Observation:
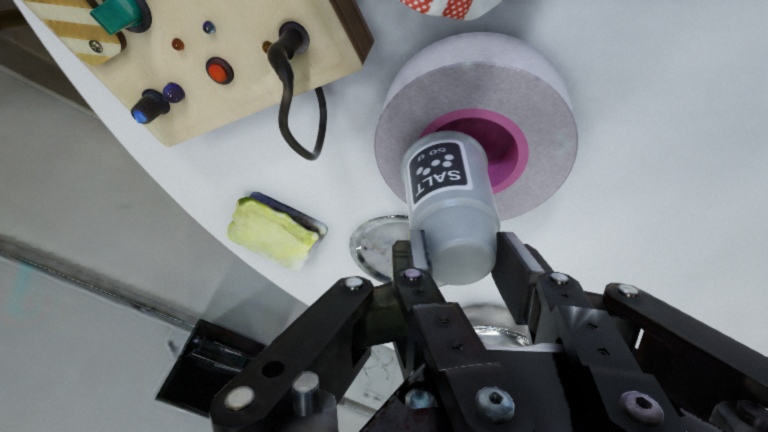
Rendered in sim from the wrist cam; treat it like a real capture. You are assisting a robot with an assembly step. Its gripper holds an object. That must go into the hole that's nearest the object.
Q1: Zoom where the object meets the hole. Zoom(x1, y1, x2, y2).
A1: zoom(300, 60, 560, 320)
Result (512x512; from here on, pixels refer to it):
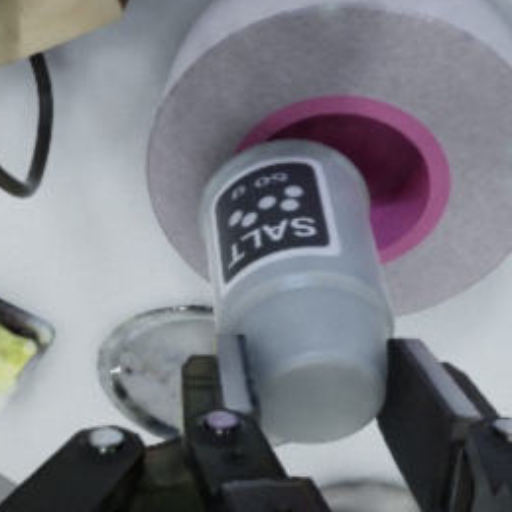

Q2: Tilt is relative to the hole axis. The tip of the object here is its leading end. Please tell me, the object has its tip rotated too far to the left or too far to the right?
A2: Too far to the left.

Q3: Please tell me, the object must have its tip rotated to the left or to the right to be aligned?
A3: To the right.

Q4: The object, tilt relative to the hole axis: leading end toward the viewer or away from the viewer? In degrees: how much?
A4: 4.7° away

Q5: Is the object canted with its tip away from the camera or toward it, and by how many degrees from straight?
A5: Tip away from the camera, 4.7°

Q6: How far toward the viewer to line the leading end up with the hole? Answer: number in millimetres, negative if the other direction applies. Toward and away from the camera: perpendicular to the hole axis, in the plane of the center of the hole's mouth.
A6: 3.6

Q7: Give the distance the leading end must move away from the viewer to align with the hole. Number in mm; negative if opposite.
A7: -3.6

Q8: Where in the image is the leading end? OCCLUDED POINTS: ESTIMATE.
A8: [282, 211]

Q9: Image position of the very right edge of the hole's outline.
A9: [428, 198]

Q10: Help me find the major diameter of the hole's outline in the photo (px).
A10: 185

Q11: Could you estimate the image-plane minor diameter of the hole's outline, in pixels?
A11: 146

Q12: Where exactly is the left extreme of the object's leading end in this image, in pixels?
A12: [198, 214]

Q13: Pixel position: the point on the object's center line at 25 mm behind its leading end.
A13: [292, 268]

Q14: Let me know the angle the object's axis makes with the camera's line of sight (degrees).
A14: 35.0

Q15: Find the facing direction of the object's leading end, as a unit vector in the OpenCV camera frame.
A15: [0.01, -0.66, 0.75]

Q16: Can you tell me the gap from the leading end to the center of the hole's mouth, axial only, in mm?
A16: 5.3

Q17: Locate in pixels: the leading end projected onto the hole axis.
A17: [334, 204]

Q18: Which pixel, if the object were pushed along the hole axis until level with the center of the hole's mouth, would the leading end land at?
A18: [284, 199]
